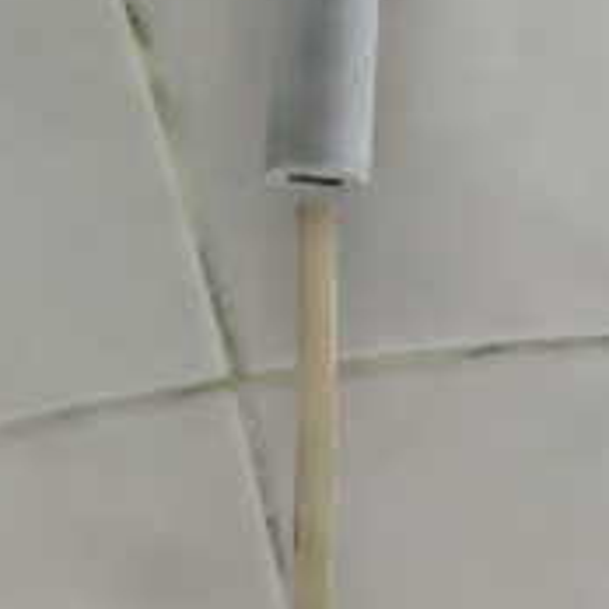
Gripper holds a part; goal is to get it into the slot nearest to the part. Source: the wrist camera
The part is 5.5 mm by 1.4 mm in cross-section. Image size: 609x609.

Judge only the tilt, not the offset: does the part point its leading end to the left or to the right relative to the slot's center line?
Left

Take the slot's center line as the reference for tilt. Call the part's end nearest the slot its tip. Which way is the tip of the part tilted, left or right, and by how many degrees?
Left, 4.4 degrees

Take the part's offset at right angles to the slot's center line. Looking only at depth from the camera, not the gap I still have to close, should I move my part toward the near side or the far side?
Toward the near side.

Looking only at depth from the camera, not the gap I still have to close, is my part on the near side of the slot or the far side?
It's on the far side.

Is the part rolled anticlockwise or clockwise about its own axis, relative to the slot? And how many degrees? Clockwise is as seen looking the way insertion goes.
Hard to tell from this view: probably between 18.0 degrees clockwise and 25.0 degrees anticlockwise. I'd look again from closer, or from another side.

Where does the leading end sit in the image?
(314, 205)

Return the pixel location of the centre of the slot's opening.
(315, 180)

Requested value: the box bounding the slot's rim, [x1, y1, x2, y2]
[286, 173, 344, 187]

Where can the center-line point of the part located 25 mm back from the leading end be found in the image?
(315, 366)

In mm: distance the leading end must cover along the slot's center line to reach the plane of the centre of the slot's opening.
3.1 mm

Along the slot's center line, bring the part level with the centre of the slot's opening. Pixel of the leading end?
(316, 186)
